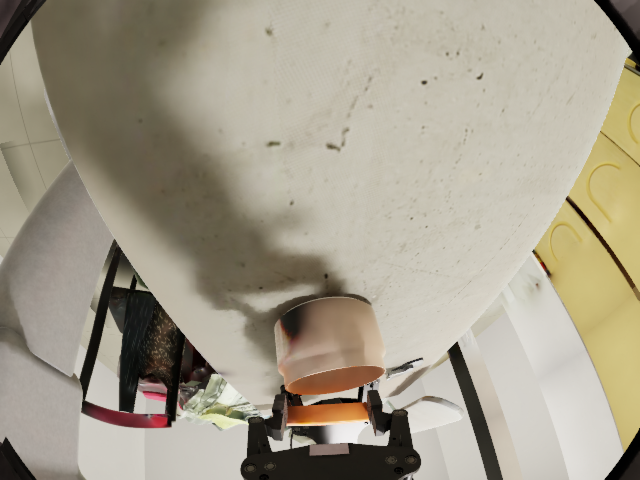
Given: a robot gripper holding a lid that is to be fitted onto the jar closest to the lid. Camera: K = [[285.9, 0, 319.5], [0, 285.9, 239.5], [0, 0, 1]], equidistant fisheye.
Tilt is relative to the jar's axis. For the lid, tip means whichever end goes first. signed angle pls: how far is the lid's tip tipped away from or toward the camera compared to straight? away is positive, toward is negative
-5°
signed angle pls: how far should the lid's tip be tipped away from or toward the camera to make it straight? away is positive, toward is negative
+5°
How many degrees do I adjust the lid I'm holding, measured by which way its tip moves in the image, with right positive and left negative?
-6°
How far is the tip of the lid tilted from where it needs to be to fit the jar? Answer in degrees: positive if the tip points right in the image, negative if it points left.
+6°
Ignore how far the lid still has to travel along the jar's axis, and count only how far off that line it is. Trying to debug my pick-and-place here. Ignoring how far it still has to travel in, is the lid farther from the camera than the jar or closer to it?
Farther
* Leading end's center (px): [327, 408]
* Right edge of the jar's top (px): [386, 372]
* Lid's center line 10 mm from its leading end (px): [327, 419]
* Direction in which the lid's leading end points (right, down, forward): [-0.05, -0.79, 0.61]
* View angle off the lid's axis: 86°
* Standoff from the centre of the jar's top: 18.8 mm
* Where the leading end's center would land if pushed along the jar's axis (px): [323, 387]
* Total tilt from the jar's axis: 8°
